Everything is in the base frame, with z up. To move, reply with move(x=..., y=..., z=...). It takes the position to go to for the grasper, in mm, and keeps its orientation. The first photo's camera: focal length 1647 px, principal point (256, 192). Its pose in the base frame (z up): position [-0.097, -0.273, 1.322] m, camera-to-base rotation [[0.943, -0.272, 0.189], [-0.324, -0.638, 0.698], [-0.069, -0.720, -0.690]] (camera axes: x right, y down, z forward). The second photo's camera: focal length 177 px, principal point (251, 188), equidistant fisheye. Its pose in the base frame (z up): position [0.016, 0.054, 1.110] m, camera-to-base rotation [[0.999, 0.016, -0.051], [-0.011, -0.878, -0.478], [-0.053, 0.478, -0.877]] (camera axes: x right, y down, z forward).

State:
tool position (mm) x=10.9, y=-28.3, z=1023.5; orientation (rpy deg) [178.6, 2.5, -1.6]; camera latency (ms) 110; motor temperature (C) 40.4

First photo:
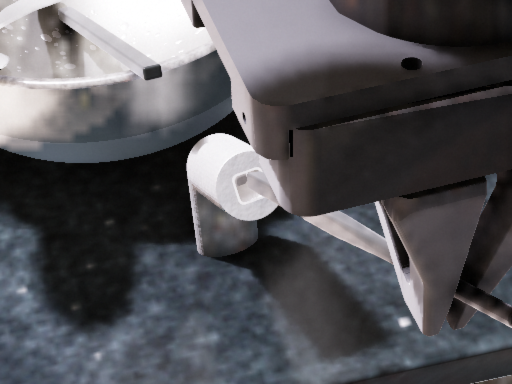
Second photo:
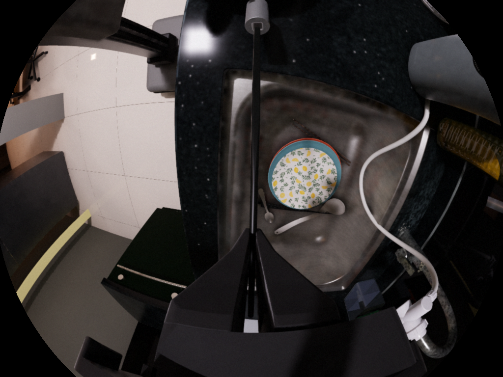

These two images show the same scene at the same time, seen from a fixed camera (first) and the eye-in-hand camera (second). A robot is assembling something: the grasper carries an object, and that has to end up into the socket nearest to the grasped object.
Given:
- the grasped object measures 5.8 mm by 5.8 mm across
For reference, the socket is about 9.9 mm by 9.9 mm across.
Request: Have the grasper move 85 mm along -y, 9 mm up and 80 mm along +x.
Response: move(x=90.9, y=-113.3, z=1032.5)
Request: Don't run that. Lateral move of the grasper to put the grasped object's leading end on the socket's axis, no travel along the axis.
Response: move(x=11.1, y=-30.5, z=1020.1)
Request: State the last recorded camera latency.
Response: 110 ms
